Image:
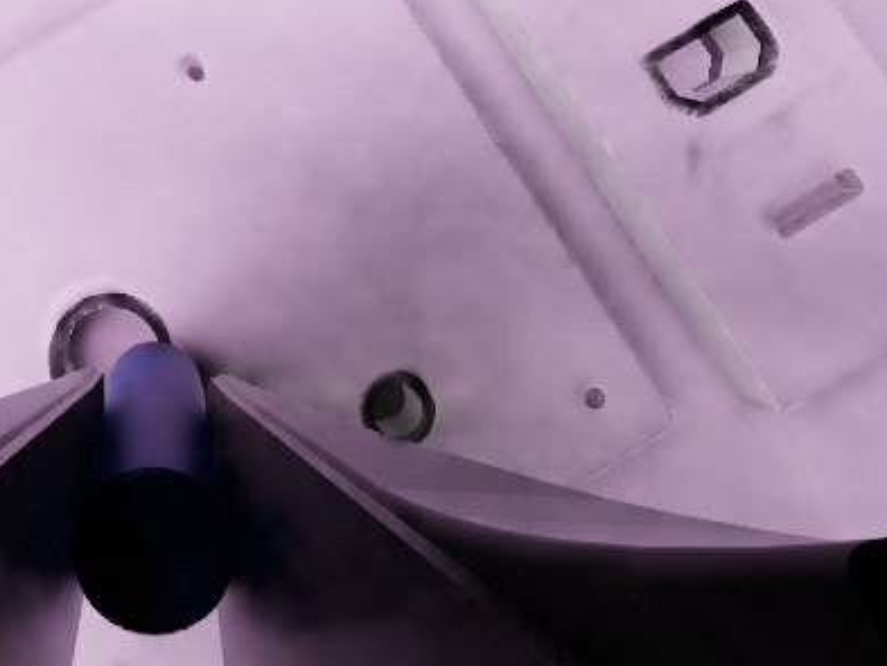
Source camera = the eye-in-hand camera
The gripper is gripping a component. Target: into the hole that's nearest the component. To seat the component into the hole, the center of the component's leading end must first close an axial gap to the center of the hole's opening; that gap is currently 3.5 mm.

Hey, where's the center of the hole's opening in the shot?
[111, 357]
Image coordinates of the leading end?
[154, 388]
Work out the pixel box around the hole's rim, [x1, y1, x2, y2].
[63, 307, 160, 408]
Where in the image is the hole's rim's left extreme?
[62, 357]
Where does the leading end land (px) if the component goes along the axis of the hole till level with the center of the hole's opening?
[154, 382]
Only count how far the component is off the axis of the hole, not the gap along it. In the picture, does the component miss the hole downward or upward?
It misses downward in the picture.
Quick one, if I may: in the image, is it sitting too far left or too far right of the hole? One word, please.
right
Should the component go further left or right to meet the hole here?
left
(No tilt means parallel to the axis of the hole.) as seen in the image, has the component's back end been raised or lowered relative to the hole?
it's been lowered.
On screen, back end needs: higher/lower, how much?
Higher, 3°
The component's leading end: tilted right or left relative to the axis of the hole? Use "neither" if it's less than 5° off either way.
neither
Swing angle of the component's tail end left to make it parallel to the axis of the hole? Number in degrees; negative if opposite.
0
